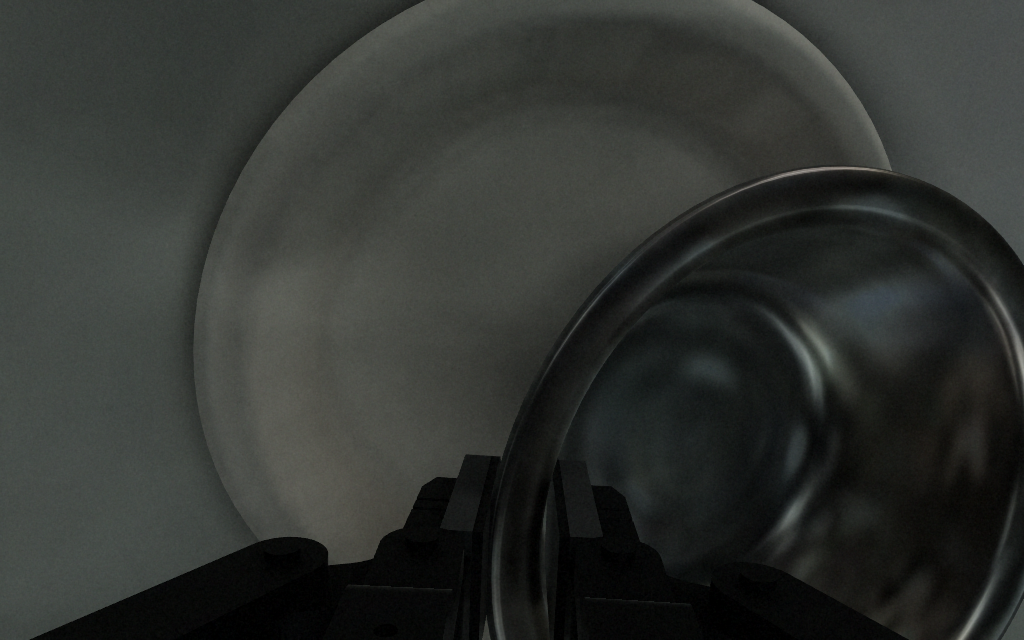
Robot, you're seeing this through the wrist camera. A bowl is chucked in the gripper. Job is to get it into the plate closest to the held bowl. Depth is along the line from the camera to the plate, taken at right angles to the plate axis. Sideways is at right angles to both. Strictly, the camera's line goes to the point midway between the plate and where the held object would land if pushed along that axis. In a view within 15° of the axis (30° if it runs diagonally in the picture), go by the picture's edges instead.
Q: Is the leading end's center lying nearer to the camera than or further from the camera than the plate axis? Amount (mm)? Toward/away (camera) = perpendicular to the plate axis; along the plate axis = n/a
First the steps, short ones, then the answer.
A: Leading end at [685, 438], plate at [587, 359]
Gap along the axis ≈ 8.7 mm
Pushed straight in, it lands at [671, 422]
Its miss has a component of 102.7 px further from the camera
Scale that way ≈ 3.3 px/mm
Offset = 102.7 / 3.3 = 31.1 mm
Answer: 31.1 mm further

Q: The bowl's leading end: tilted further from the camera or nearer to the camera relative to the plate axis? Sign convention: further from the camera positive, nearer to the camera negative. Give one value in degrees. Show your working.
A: Leading end at [685, 438]
30 mm back along its center line: [760, 483]
If it were straight, that would be at [746, 504]
The difference has a component of 5.0 px nearer to the camera
At about 3.46 px/mm, that's 5.0 / 3.46 = 1.4 mm
Its tail end leans asin(1.4 / 30) = 3° that way, so its leading end points further from the camera
Answer: 3

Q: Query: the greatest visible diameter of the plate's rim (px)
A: 655

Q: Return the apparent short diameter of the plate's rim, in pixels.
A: 564
